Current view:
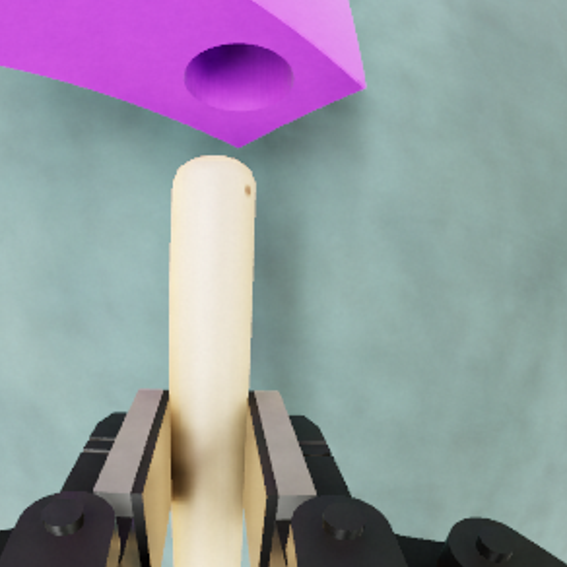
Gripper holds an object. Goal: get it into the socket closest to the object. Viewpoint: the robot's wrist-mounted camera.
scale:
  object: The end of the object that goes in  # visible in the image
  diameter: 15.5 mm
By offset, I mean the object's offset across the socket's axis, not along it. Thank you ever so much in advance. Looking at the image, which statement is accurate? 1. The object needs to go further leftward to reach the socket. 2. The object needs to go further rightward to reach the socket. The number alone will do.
2
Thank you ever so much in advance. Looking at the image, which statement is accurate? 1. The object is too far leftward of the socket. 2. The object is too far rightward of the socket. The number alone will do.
1
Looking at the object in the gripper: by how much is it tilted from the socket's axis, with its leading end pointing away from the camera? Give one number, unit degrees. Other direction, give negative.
-12.2
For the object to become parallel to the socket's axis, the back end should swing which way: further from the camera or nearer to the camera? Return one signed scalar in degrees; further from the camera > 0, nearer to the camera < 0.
-12.2
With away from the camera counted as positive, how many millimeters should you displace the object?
-7.5 mm
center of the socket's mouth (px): [238, 80]
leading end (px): [215, 159]
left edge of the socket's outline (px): [183, 79]
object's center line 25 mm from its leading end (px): [210, 285]
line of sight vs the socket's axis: 47.0°
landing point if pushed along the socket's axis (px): [217, 102]
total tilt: 12.2°
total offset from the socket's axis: 8.5 mm
